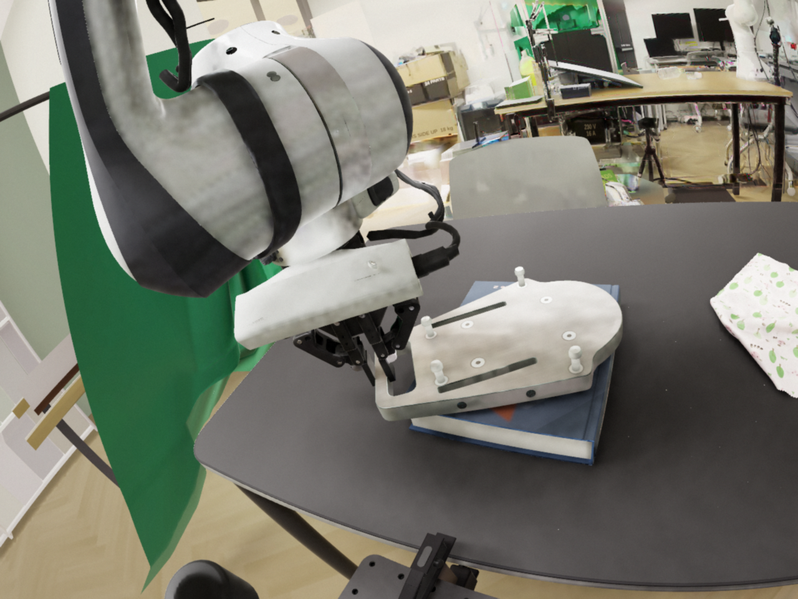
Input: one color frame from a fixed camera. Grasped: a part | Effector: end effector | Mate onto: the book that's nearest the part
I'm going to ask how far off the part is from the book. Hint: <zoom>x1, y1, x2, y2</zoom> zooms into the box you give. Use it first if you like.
<zoom>310, 160, 680, 530</zoom>
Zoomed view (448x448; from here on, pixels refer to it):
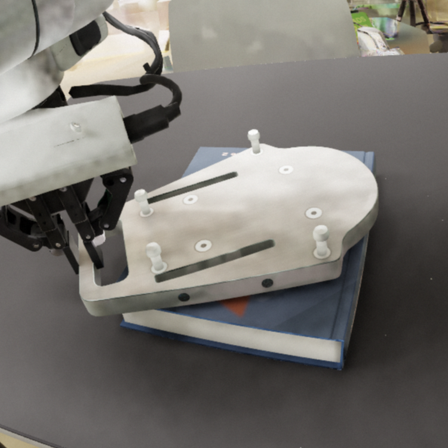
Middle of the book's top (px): (245, 218)
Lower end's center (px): (232, 230)
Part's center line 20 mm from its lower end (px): (228, 213)
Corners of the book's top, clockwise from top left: (199, 146), (354, 150), (314, 335), (105, 297)
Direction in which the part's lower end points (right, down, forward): [0.31, 0.81, 0.49]
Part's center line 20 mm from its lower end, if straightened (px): (228, 213)
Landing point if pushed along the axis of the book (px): (232, 233)

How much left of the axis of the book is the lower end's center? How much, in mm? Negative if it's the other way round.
+14

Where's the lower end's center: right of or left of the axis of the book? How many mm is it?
14 mm left

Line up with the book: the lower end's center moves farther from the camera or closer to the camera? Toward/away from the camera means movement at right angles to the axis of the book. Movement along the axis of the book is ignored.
Farther
